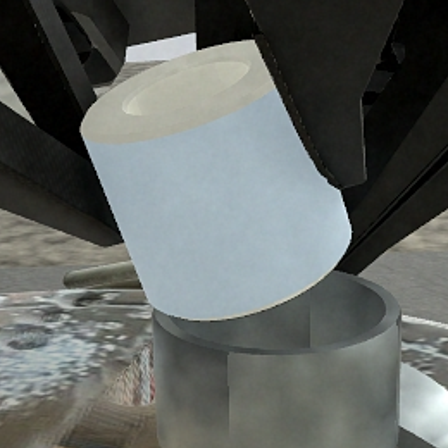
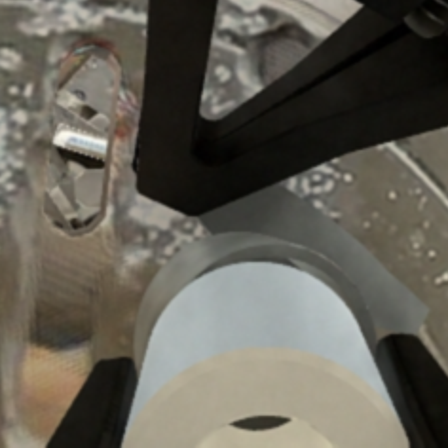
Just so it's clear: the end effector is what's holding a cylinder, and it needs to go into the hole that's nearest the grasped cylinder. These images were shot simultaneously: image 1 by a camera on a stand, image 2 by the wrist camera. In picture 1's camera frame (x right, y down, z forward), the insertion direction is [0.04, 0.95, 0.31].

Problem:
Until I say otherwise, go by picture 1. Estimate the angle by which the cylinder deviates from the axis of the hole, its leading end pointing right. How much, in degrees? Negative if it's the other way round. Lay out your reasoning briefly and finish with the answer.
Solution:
Leading end at (249, 266)
30 mm back along its center line: (190, 97)
If it were straight, that would be at (246, 81)
The difference has a component of 55.8 px left
At about 6.59 px/mm, that's 55.8 / 6.59 = 8.5 mm
Its back end leans asin(8.5 / 30) = 16° that way, so its leading end points right
=> 16
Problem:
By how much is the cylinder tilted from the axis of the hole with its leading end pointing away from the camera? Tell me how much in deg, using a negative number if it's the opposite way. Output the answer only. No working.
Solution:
8
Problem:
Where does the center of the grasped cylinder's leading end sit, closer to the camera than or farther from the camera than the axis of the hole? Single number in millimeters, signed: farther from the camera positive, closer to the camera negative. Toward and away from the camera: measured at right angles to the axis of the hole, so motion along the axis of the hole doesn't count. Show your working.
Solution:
Picture 1: leading end at (249, 266), hole at (275, 305)
Picture 2: leading end at (256, 367), hole at (271, 365)
Let g be the gap along the axis, d the offset away from picture 1's camera, and s the offset to the right in picture 1
s ≈ -4.1 mm
In picture 1 it looks 6.4 mm out along the axis: 0.93 g + 0.37 d = 6.4
In picture 2 it looks -1.6 mm out along the axis: 0.4 g - 0.7 d + 0.59 s = -1.6
Solving: g = 6.0 mm, d = 2.3 mm
=> 2.3
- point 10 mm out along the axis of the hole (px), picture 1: (274, 246)
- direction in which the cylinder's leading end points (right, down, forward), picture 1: [0.33, 0.86, 0.40]
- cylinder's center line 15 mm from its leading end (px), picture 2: (260, 419)
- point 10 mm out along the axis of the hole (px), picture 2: (291, 382)
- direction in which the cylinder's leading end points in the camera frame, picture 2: [0.00, -0.05, 1.00]
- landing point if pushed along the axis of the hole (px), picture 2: (245, 357)
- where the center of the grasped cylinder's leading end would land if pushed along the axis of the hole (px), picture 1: (250, 300)
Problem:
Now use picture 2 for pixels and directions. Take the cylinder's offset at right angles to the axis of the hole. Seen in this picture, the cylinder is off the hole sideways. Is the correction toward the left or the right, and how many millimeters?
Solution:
Toward the right, 4.4 mm
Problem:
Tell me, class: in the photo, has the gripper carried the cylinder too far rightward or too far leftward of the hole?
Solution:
It has carried it too far leftward.
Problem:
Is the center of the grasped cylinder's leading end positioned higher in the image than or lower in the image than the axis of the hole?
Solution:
higher
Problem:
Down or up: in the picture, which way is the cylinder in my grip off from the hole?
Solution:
up
